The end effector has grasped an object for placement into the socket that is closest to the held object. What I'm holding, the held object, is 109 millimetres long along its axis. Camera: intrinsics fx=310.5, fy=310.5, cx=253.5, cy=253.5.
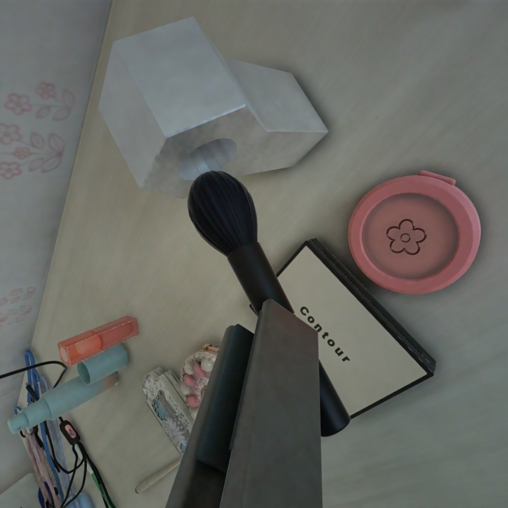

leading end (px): (205, 177)
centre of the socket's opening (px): (208, 160)
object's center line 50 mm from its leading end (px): (256, 276)
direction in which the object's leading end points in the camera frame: [-0.45, -0.85, 0.28]
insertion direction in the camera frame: [-0.48, -0.86, 0.14]
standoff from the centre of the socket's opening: 4.9 mm

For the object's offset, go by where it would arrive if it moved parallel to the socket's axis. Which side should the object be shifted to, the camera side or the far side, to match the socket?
The camera side, 2.2 mm.

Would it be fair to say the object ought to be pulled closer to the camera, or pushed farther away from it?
pulled

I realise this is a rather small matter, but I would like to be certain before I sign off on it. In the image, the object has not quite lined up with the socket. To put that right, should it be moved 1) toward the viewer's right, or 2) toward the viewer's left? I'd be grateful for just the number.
1

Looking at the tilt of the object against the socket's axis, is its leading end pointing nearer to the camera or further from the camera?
further

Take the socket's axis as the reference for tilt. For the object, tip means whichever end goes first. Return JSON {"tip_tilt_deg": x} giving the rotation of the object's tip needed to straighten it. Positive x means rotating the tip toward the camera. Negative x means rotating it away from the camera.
{"tip_tilt_deg": 8.4}

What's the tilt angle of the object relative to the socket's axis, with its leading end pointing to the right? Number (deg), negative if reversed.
+1.3

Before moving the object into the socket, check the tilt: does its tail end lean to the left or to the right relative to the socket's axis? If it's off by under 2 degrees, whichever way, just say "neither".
neither
